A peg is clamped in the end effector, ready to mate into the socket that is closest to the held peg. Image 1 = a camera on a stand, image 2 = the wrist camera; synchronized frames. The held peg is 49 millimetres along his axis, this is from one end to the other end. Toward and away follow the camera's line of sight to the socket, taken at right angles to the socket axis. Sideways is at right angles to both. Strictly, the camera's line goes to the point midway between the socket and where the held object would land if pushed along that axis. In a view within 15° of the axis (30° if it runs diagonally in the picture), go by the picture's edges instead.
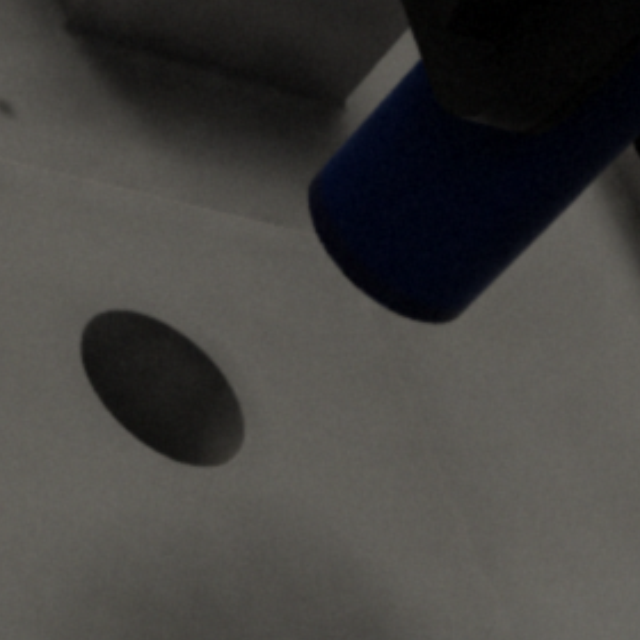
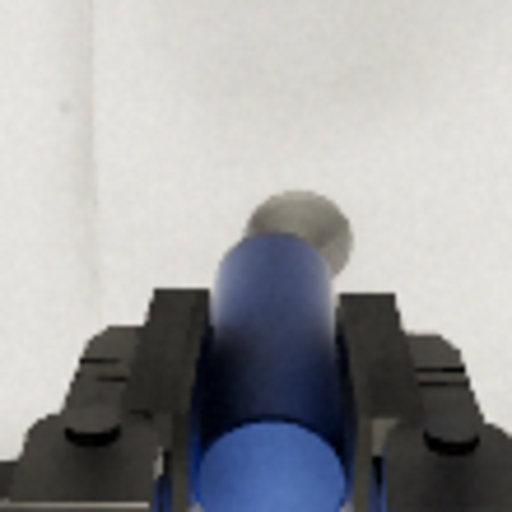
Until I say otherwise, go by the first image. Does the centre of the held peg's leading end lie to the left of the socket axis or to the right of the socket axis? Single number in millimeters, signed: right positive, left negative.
5.7
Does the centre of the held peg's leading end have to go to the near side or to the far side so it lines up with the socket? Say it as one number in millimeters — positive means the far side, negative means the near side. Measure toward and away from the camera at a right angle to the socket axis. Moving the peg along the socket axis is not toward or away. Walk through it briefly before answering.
The first image: leading end at [385, 247], socket at [164, 387]
The second image: leading end at [273, 284], socket at [298, 241]
Let g be the gap along the axis, d the offset away from the first image's camera, and s the offset to the right in the first image
s ≈ 5.7 mm
In the first image it looks 20.1 mm out along the axis: 0.84 g + 0.55 d - 0.01 s = 20.1
In the second image it looks -3.4 mm across the axis (right is positive): -0.78 d - 0.63 s = -3.4
Solving: g = 24.2 mm, d = -0.2 mm
=> 0.2
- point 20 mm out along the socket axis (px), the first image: [303, 232]
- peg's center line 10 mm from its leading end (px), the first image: [463, 165]
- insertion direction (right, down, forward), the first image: [-0.54, 0.54, 0.64]
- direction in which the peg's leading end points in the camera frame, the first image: [-0.54, 0.53, 0.66]
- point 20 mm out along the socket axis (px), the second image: [298, 300]
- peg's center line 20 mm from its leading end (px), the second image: [272, 353]
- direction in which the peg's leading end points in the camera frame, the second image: [0.00, -0.36, 0.93]
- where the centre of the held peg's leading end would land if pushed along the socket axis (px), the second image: [275, 213]
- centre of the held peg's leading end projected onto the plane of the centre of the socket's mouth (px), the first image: [212, 434]
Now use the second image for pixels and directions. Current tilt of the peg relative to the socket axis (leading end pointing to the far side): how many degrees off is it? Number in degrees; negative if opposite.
1
